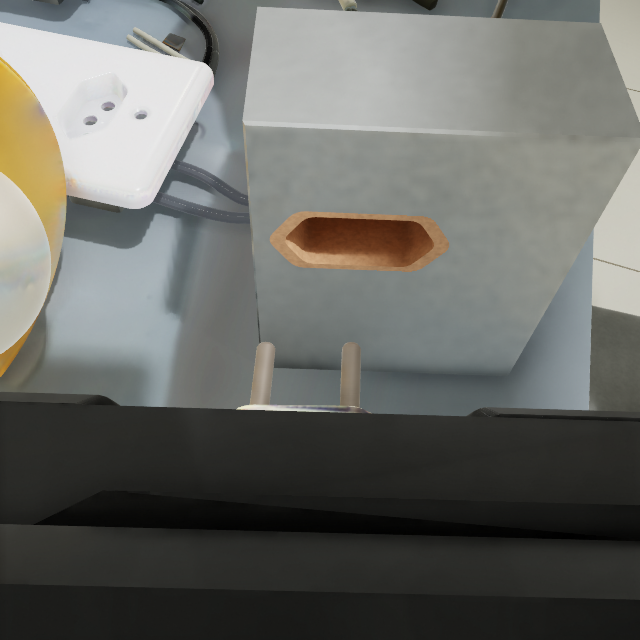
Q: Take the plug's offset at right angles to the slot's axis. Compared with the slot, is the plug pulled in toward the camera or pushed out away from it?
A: Pulled in
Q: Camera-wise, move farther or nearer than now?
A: Farther
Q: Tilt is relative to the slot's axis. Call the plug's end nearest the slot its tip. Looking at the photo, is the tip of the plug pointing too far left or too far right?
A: It's pointing too far right.
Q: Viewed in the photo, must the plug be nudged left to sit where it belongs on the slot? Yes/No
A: No
